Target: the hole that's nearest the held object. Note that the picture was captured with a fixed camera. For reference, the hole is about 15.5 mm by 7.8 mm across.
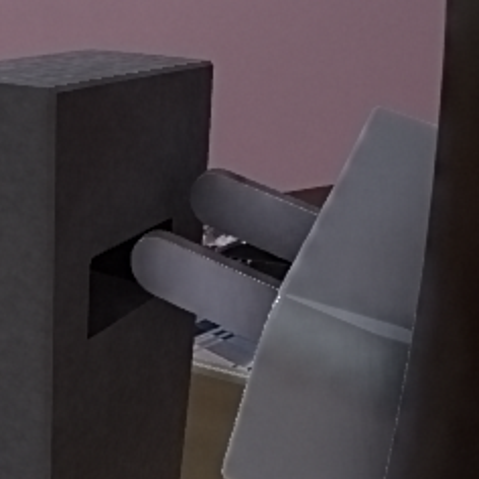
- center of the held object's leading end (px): (163, 218)
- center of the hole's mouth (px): (132, 274)
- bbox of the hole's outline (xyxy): [87, 216, 172, 340]
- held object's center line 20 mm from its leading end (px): (364, 294)
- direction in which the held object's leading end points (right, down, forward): [-0.85, -0.34, 0.39]
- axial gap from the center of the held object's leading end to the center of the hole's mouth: 2.0 mm
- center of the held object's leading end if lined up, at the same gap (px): (151, 279)
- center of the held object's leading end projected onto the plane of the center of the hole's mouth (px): (144, 214)

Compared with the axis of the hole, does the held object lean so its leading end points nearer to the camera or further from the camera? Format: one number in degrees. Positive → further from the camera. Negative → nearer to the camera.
-10

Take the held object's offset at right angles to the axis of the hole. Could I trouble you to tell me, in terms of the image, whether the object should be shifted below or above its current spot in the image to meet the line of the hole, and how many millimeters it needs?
Below, 5.8 mm

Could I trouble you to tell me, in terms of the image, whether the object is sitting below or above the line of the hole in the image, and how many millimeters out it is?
Above, 5.8 mm

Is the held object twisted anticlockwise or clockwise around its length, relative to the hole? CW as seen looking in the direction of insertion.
anticlockwise

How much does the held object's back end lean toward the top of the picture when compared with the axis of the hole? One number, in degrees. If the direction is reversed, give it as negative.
-7
